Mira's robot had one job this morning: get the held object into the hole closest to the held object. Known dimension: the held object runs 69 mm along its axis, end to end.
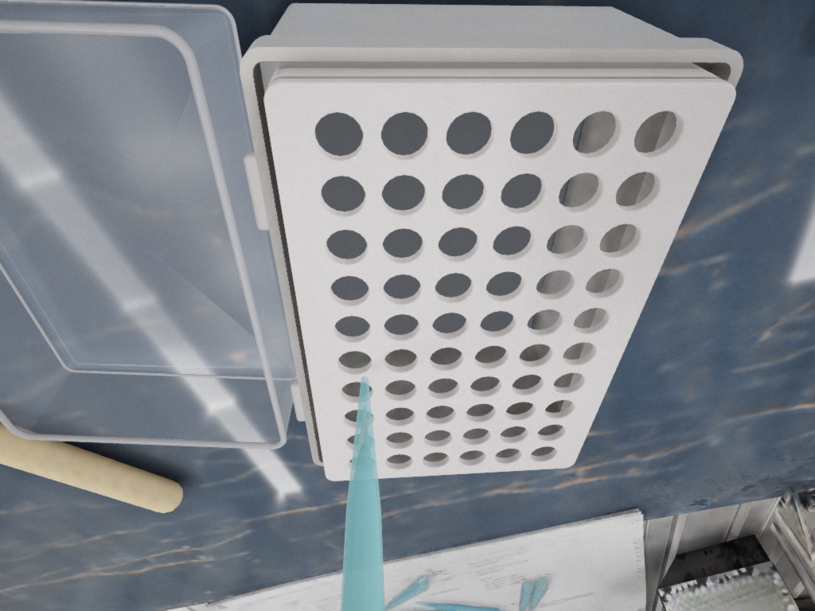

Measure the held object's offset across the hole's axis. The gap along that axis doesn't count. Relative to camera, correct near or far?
Near
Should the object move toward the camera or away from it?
toward
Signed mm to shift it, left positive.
2.3 mm
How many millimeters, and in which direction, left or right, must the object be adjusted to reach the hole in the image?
2.3 mm, left
